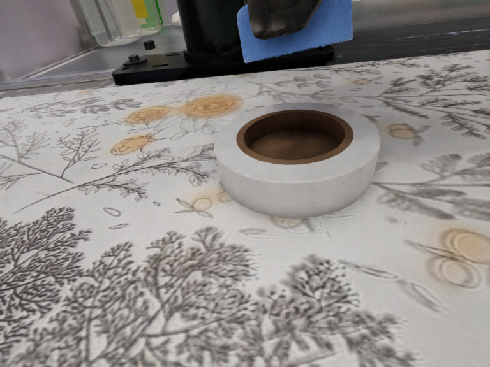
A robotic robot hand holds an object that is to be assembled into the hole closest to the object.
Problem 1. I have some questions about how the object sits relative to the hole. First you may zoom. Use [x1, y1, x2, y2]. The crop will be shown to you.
[190, 0, 400, 210]
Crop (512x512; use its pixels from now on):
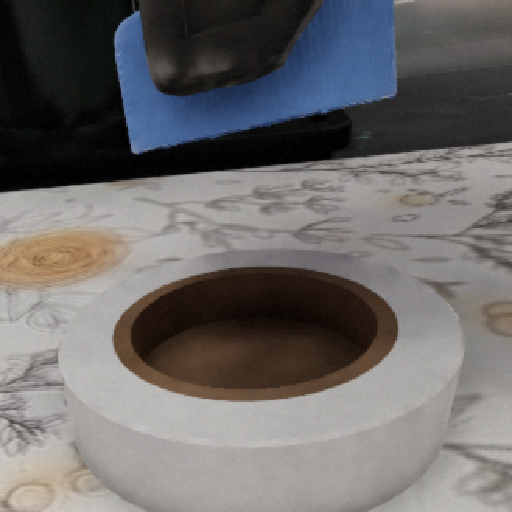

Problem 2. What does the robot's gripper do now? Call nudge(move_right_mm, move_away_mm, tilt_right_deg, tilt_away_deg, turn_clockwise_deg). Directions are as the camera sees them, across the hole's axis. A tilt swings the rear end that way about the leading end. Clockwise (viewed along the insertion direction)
nudge(-1.2, -2.7, 7, -13, 0)

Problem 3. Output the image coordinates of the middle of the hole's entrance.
(249, 322)

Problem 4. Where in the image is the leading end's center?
(258, 127)

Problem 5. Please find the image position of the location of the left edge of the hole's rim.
(131, 327)

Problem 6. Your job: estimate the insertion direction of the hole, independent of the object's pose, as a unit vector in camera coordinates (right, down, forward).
[0.12, 0.78, 0.61]

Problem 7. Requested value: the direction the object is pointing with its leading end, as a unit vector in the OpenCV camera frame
[0.20, 0.89, 0.40]

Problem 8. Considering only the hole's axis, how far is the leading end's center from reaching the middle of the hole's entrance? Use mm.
26 mm

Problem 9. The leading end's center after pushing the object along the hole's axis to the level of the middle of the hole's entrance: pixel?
(258, 314)

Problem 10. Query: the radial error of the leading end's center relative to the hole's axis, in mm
3 mm
